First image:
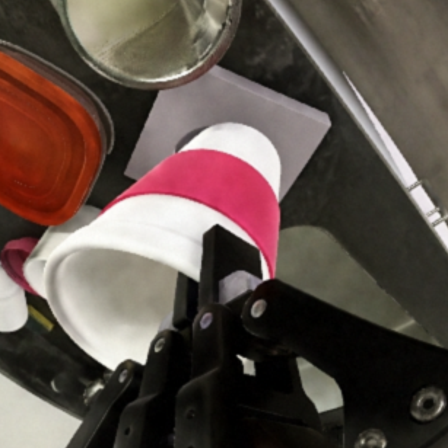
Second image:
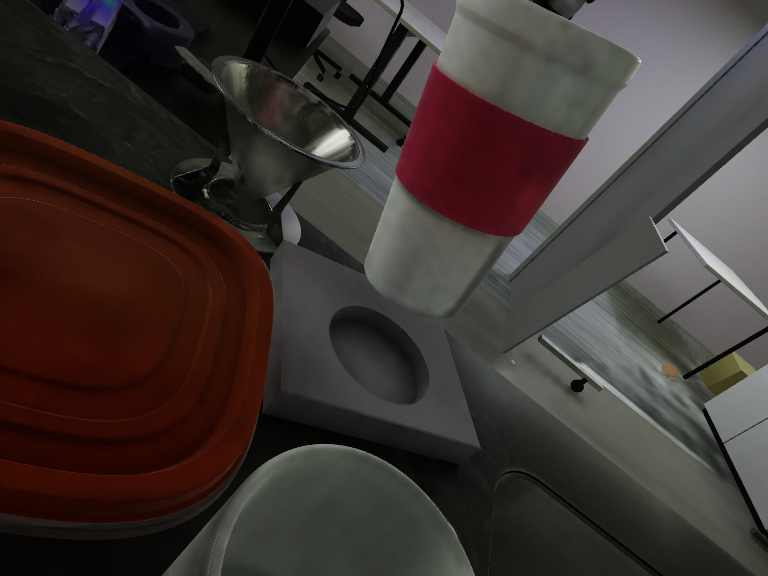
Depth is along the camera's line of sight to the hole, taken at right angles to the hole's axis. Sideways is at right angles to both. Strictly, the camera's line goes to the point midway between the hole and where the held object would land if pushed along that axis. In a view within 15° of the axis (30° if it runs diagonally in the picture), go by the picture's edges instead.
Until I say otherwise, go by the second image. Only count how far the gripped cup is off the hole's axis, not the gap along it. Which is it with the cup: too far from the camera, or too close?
Too far from the camera, 25 mm.

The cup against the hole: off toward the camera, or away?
away

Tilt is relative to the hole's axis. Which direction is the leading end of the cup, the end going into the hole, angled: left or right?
right

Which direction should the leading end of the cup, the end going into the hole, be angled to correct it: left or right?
left

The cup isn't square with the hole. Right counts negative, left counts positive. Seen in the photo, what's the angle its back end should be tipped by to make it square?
-12.2°

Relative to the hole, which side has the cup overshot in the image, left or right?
Left

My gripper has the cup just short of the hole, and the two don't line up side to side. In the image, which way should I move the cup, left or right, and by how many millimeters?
Right, 14 mm
